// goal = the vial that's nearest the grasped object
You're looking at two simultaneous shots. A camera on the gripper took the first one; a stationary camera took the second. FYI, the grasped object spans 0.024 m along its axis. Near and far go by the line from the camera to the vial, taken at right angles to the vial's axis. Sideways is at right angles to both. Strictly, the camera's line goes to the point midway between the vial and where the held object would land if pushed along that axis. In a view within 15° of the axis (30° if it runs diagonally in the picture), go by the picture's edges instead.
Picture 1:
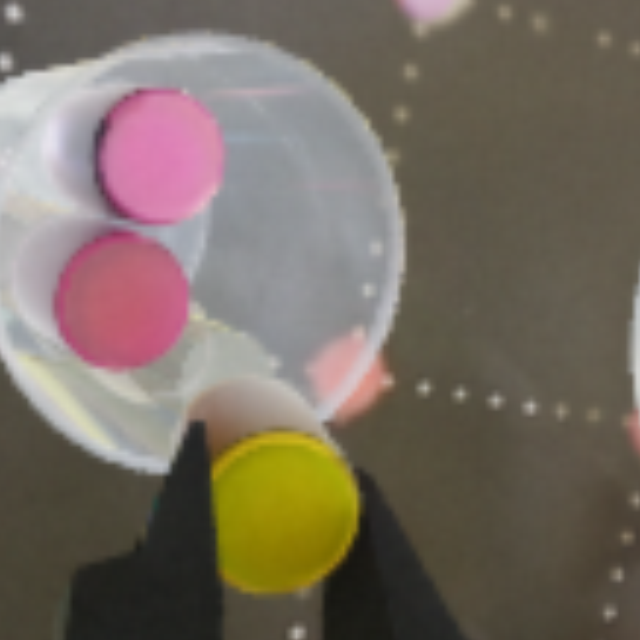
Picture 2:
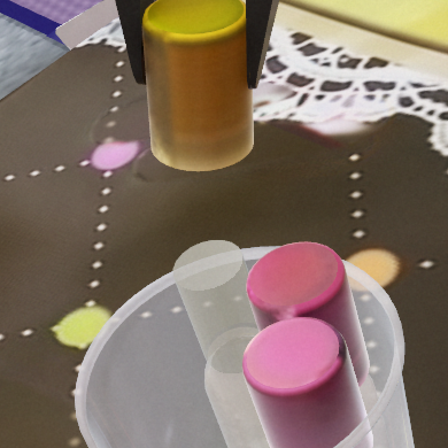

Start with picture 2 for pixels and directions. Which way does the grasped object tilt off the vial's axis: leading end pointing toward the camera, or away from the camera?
Toward
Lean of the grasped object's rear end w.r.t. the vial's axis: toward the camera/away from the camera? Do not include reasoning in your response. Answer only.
Away
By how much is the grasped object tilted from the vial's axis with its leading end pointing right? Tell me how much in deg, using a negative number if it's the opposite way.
-13
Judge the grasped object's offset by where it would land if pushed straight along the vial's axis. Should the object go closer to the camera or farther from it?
Closer
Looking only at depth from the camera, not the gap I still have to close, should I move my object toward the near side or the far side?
Toward the near side.
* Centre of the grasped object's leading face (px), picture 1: (246, 450)
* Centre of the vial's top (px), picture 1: (226, 382)
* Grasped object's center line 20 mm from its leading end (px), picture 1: (273, 504)
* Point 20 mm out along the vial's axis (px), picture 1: (287, 411)
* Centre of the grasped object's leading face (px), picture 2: (202, 143)
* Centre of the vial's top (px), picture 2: (207, 264)
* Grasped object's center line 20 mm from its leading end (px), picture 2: (196, 33)
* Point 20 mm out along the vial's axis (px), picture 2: (176, 176)
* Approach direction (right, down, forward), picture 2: [0.28, 0.71, 0.65]
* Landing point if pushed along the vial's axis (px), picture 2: (235, 241)
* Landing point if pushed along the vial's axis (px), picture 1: (182, 413)
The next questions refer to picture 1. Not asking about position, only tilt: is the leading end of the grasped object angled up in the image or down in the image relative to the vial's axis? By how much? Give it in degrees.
Up, 9°
